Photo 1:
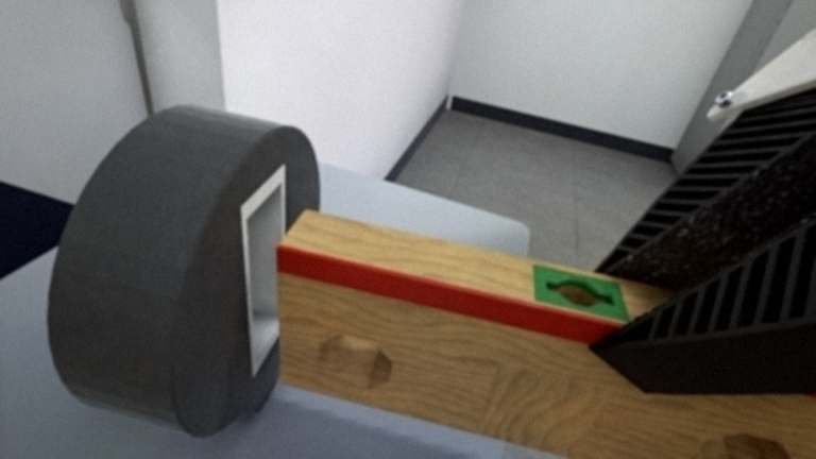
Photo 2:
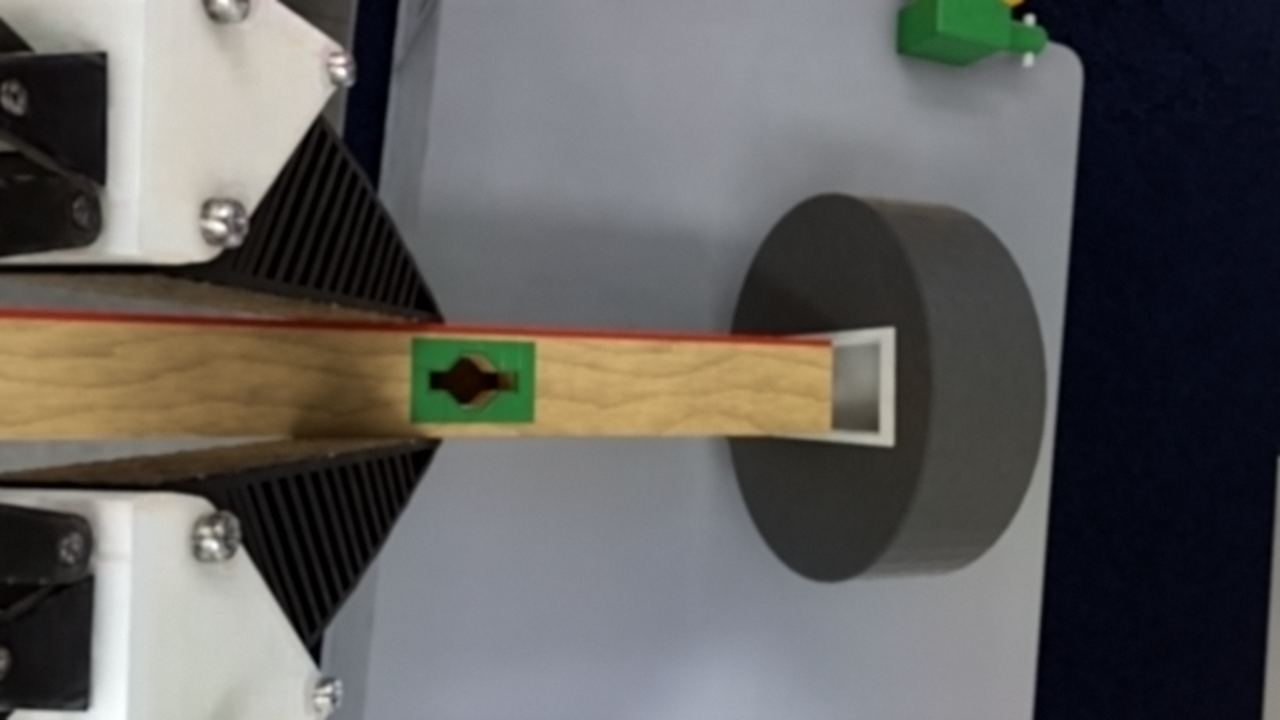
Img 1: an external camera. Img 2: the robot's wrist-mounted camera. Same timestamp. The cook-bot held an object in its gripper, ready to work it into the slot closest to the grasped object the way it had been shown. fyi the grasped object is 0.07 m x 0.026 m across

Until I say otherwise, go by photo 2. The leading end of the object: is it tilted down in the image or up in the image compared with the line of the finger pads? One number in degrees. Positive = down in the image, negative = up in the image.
0

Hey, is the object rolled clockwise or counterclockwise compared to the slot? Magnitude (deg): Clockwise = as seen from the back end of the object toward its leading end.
1° clockwise

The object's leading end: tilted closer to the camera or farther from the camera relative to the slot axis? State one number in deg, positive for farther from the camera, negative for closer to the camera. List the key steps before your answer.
Leading end at (767, 385)
50 mm back along its center line: (615, 383)
If it were straight, that would be at (614, 382)
The difference has a component of 1.3 px closer to the camera
At about 1.24 px/mm, that's 1.3 / 1.24 = 1.0 mm
Its back end leans asin(1.0 / 50) = 1° that way, so its leading end points farther from the camera
Answer: 1

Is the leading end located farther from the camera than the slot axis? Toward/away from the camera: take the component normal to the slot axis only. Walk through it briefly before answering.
Photo 2: leading end at (767, 385), slot at (810, 386)
Photo 1: leading end at (292, 300), slot at (267, 277)
Let g be the gap along the axis, d the offset away from photo 2's camera, and s the offset downward in photo 2
s ≈ -0.1 mm
In photo 2 it looks 13.1 mm out along the axis: 0.85 g + 0.53 d = 13.1
In photo 1 it looks 6.4 mm across the axis (down is positive): 0.72 d - 0.69 s = 6.4
Solving: g = 9.9 mm, d = 8.8 mm
Answer: Yes

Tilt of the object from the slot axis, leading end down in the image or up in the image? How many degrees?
0°
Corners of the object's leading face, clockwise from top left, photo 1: (305, 208), (304, 338), (280, 384), (275, 247)
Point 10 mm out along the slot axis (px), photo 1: (292, 283)
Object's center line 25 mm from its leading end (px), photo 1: (353, 315)
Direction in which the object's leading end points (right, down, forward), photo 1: [-0.97, -0.21, 0.09]
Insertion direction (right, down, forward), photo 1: [-0.97, -0.23, 0.08]
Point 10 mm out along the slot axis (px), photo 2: (781, 386)
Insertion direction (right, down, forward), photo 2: [0.93, 0.03, 0.38]
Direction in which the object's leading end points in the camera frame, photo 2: [0.92, 0.02, 0.40]
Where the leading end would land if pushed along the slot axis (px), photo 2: (795, 386)
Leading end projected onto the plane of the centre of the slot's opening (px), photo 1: (268, 294)

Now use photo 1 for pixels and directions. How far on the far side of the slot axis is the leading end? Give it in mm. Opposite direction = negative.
6.1

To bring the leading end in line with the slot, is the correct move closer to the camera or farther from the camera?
Closer
